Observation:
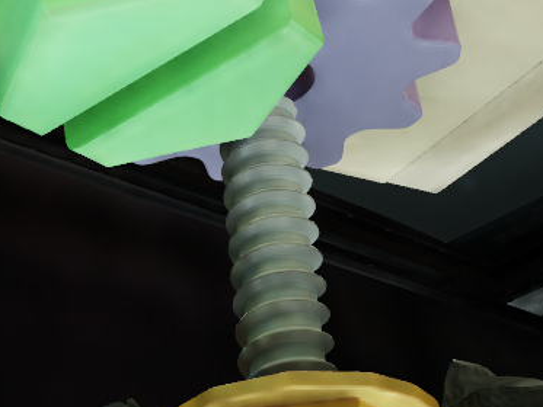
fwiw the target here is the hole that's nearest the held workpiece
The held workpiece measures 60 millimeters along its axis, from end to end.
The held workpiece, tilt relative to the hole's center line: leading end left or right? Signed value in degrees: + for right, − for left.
+1.6
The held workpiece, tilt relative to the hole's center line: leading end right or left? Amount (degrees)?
1.6° right
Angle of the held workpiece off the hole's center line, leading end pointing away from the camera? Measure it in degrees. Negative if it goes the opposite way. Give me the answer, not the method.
+4.9
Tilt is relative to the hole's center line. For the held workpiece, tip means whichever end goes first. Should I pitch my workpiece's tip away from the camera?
No.
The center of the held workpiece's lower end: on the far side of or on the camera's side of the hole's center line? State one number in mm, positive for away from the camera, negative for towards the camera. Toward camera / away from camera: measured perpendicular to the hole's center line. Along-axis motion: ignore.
-0.3
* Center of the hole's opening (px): [267, 83]
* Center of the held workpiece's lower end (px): [256, 113]
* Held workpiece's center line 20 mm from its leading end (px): [270, 236]
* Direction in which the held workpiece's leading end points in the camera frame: [-0.06, -0.84, 0.54]
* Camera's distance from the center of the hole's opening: 16.7 cm
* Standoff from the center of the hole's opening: 4.9 mm
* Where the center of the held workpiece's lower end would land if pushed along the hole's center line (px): [252, 84]
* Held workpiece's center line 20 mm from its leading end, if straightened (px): [275, 242]
